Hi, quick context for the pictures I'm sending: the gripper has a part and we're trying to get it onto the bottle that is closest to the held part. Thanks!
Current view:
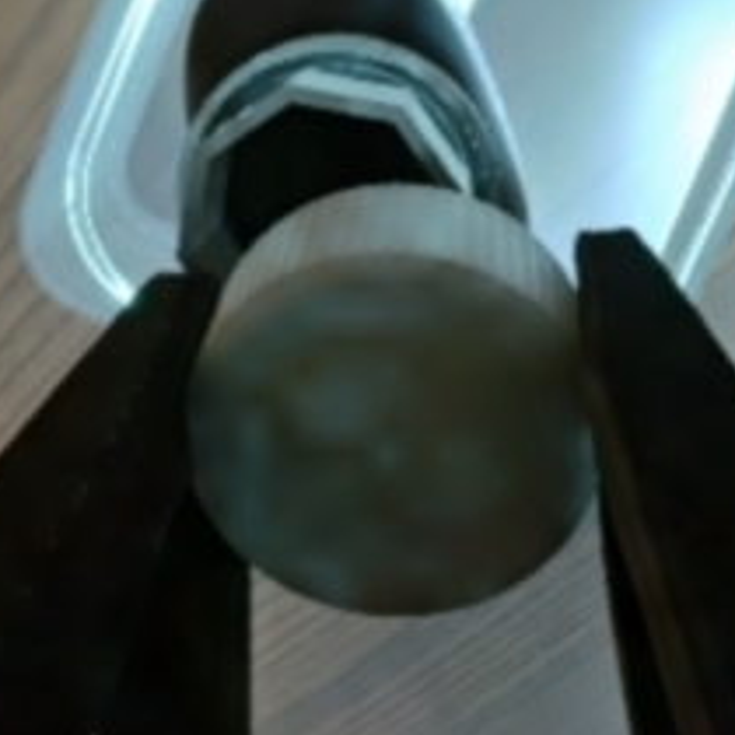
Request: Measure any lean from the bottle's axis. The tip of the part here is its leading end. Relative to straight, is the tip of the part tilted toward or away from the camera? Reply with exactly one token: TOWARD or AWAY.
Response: TOWARD
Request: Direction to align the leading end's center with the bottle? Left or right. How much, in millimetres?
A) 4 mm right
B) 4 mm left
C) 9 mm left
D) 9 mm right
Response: C
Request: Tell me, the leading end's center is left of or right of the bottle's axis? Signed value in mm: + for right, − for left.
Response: +9
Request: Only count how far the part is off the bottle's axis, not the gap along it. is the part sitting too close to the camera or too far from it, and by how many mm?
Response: too far from the camera, 8 mm
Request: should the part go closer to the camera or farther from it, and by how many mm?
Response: closer to the camera, 8 mm
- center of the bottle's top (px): (320, 232)
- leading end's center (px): (401, 361)
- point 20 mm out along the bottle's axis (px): (288, 297)
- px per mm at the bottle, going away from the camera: 11.9
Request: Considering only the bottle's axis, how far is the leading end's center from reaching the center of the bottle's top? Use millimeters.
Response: Can't tell exactly when looking along the axis: roughly 0 to 9 mm. A look from the side would help.
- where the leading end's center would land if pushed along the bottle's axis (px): (403, 347)
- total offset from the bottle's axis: 12 mm
